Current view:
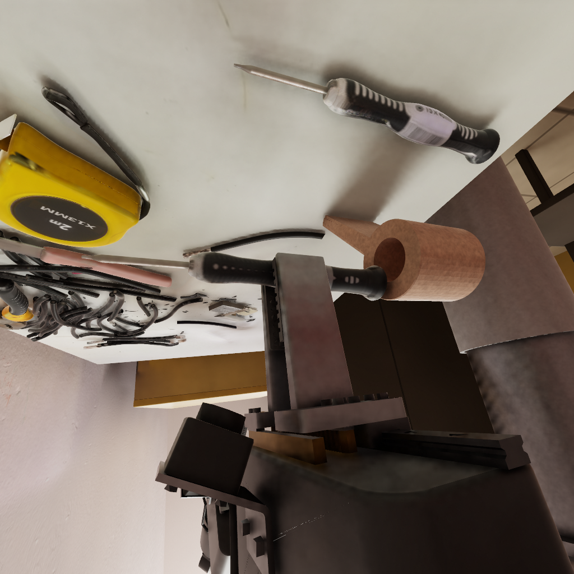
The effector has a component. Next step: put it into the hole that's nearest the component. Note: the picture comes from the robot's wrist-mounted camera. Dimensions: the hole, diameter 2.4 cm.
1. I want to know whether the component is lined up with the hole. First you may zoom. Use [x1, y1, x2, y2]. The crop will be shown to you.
[300, 170, 470, 340]
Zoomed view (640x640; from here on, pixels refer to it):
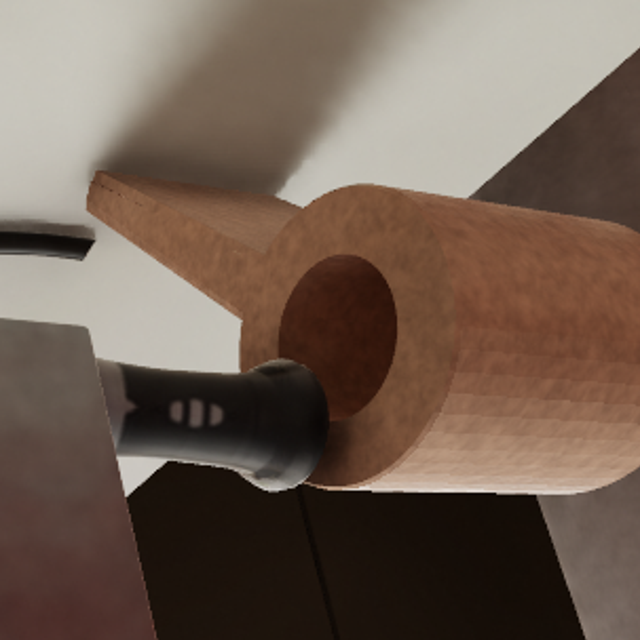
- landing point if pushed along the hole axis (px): (295, 426)
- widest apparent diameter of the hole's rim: 168 px
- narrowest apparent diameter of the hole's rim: 117 px
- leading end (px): (290, 426)
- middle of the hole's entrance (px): (333, 338)

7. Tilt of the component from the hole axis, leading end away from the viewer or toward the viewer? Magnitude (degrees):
toward, 1 degree
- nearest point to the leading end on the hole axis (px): (328, 337)
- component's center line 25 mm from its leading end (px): (147, 412)

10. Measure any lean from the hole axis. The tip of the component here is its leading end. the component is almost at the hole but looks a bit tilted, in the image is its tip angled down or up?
its tip is angled down.

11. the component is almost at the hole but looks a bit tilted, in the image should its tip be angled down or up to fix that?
its tip should be angled up.

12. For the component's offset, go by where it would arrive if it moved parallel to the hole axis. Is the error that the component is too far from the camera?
Yes

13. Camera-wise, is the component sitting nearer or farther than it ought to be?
farther
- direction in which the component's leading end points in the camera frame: [0.93, 0.07, 0.37]
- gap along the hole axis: 0.8 mm
